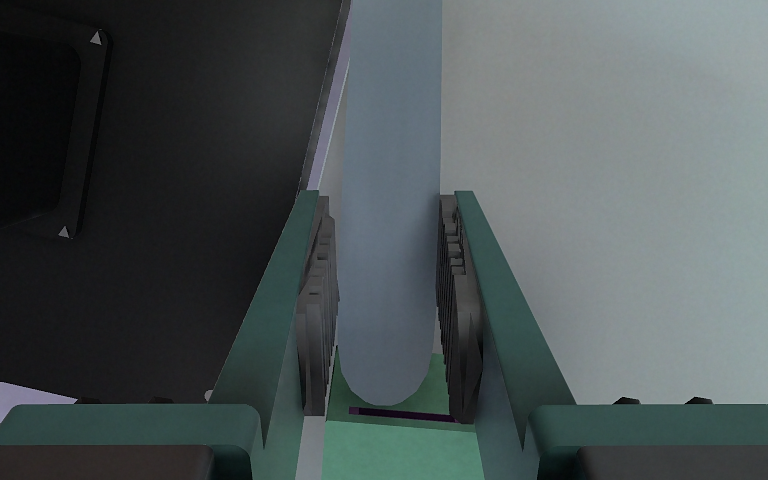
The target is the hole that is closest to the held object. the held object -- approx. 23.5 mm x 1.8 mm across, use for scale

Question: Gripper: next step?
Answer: Swing the held object's back end 4° to the right and 7° nearer to the camera, pivoting on its leading end. Roll it 2° clockwise, as seen from its back end. Move the held object 6.2 mm to the right and 0.6 mm further from the camera. Then push it straight in.

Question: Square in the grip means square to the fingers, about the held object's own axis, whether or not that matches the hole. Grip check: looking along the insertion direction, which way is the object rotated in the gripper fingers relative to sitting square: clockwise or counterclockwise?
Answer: Counterclockwise

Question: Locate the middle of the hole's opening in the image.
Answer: (406, 415)

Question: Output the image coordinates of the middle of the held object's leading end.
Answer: (383, 403)

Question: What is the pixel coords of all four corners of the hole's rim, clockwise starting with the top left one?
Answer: (359, 407), (454, 415), (455, 422), (358, 414)

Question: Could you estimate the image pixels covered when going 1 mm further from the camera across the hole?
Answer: 2.5

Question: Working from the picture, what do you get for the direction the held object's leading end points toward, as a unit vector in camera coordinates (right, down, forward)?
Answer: [-0.03, 0.96, 0.28]

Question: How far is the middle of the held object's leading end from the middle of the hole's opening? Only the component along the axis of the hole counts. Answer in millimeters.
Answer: 3.0 mm

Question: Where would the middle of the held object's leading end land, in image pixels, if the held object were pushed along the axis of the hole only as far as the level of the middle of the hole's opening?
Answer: (382, 413)
